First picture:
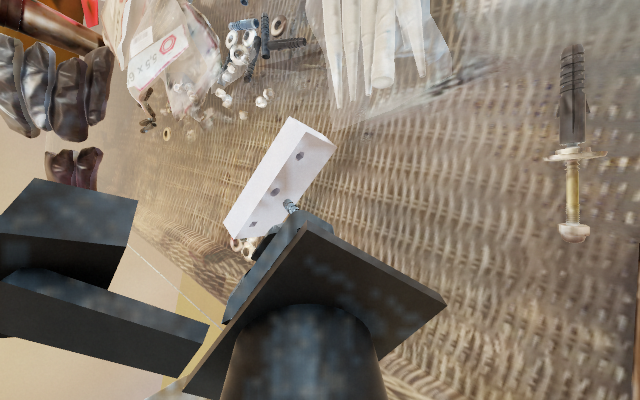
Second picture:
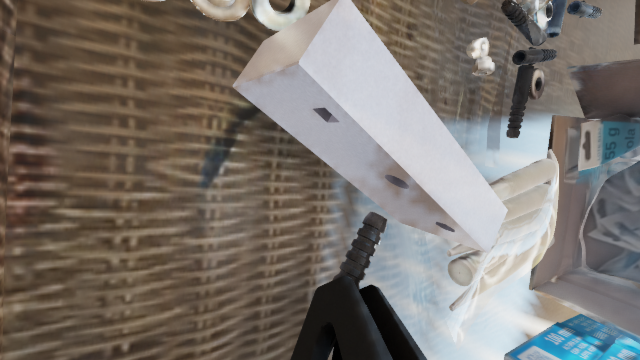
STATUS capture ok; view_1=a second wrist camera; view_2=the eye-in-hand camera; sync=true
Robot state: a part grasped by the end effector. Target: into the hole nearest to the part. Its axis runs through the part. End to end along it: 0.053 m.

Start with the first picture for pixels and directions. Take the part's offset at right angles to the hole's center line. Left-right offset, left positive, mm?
-2 mm

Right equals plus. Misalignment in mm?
2 mm

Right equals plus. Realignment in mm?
-2 mm
